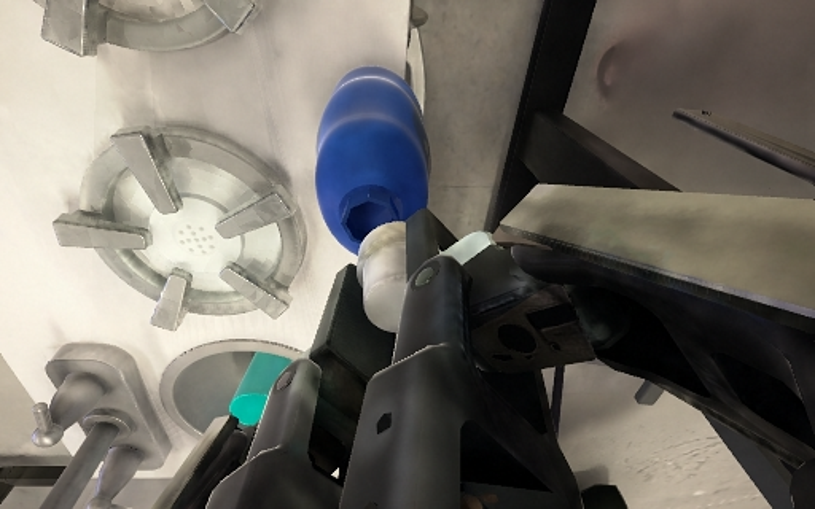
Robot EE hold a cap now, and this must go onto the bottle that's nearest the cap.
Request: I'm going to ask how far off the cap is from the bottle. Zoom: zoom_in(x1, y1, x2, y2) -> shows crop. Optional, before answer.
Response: zoom_in(300, 160, 480, 340)
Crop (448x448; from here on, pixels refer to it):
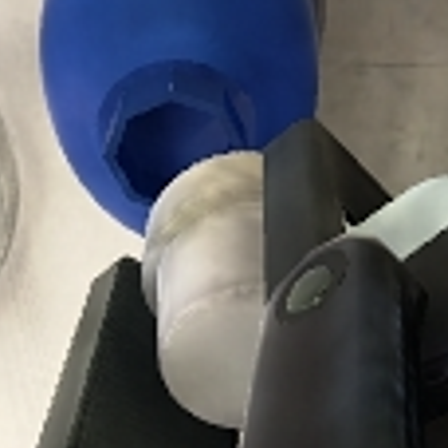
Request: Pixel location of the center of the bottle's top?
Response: (175, 155)
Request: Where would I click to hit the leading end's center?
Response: (247, 240)
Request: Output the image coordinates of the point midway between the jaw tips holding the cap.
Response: (255, 260)
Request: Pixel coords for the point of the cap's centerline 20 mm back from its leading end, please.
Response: (251, 344)
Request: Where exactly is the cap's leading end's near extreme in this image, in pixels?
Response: (250, 149)
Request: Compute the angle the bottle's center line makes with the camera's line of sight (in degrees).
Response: 29°
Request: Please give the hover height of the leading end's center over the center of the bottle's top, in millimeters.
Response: 19.1 mm
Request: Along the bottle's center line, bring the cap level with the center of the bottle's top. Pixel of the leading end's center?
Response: (243, 162)
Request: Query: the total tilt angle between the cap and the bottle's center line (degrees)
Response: 1°
